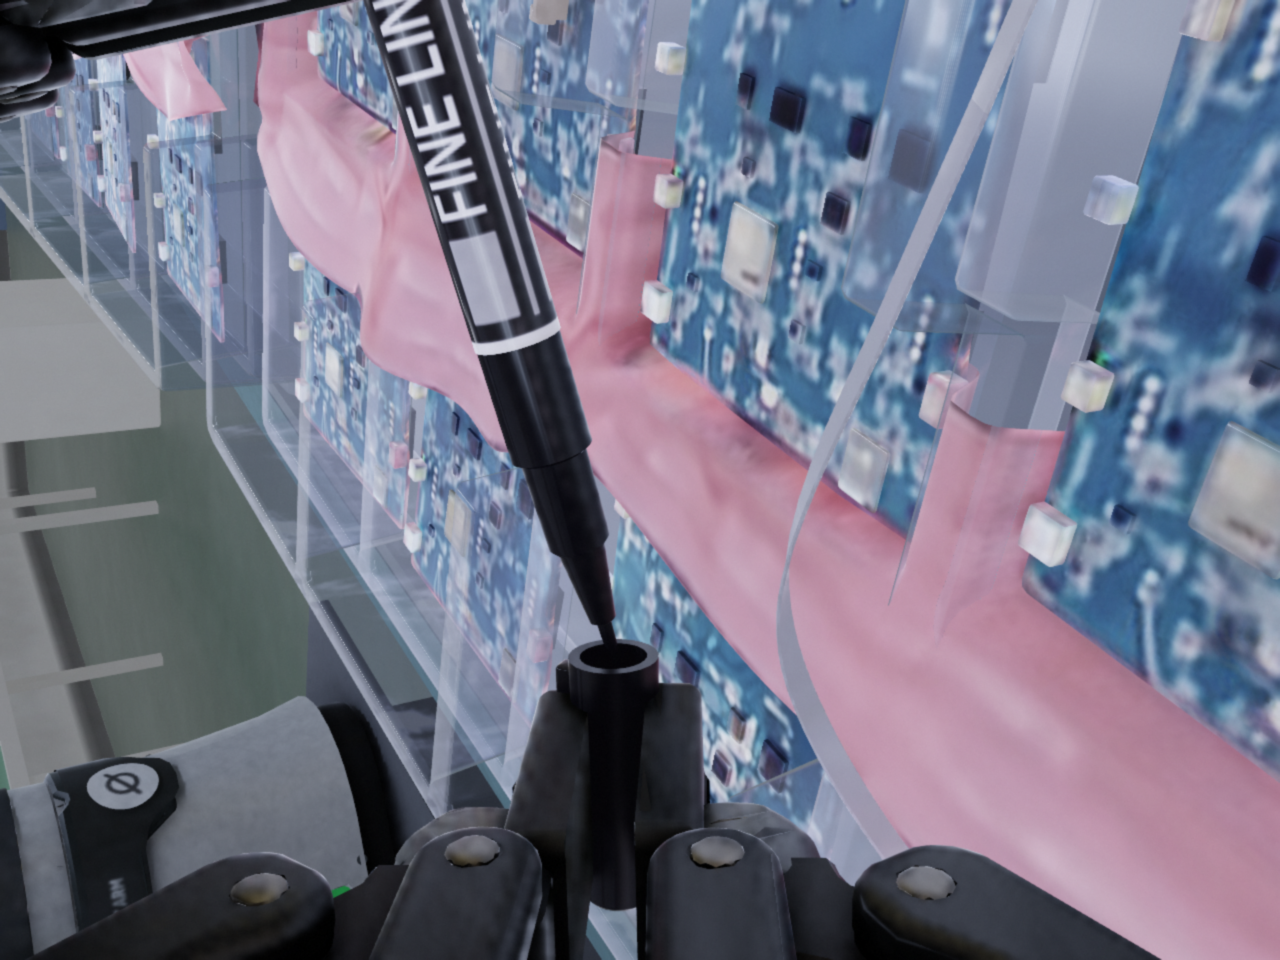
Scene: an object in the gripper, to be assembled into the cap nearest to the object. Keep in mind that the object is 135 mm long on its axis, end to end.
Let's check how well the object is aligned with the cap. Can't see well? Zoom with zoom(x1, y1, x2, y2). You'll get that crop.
zoom(420, 380, 740, 700)
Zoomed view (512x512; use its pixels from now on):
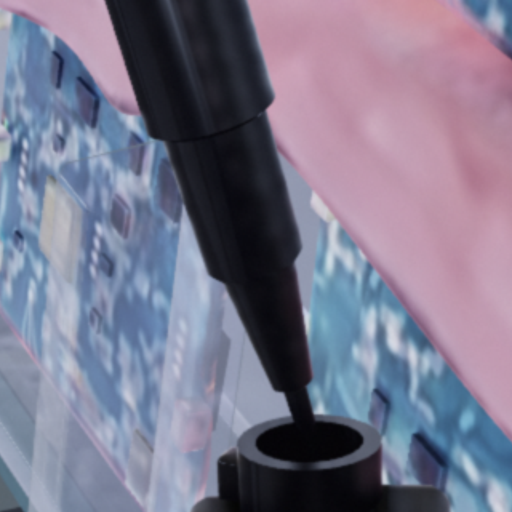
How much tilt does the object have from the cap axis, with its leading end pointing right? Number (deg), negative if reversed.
14
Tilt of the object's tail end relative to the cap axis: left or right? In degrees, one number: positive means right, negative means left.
-14
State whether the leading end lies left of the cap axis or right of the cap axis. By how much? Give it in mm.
0 mm
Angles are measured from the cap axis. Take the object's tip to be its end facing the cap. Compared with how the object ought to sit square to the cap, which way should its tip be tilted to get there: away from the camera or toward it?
Toward it
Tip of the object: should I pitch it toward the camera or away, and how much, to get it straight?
Toward, 4°
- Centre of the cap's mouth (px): [309, 442]
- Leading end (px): [308, 433]
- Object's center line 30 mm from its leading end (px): [197, 67]
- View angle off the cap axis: 67°
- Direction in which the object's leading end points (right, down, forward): [0.26, 0.91, 0.34]
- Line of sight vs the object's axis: 64°
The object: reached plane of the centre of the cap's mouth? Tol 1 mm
Yes
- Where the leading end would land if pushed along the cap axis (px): [308, 440]
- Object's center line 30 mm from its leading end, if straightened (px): [296, 45]
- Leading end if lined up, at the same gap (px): [309, 435]
